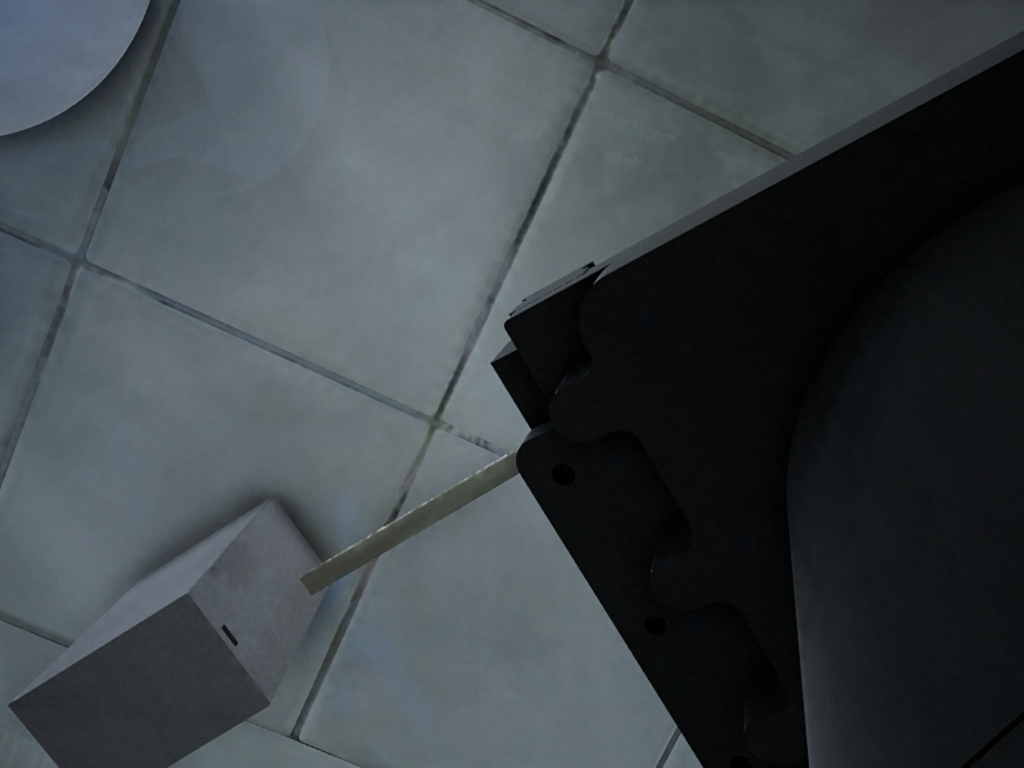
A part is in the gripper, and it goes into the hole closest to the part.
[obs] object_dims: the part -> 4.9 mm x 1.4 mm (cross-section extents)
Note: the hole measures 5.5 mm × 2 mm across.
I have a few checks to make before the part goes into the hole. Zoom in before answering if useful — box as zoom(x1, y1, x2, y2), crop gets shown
zoom(170, 460, 440, 730)
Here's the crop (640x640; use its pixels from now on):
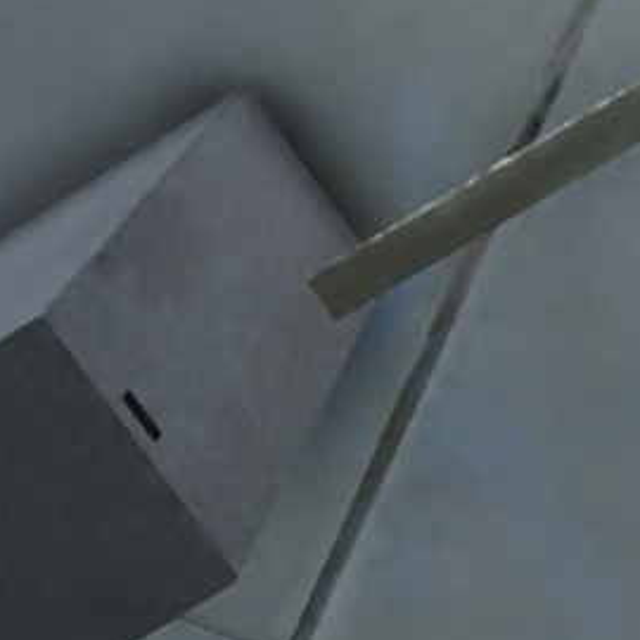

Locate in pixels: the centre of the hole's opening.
(142, 416)

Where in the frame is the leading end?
(322, 298)

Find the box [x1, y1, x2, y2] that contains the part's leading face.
[306, 274, 338, 322]

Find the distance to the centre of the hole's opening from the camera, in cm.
20.0 cm

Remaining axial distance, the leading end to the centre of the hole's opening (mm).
22 mm

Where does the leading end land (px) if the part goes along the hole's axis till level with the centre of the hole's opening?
(129, 417)

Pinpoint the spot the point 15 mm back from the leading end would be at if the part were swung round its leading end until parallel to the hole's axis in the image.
(457, 215)

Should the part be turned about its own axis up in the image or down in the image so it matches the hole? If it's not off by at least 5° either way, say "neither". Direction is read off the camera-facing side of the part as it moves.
neither
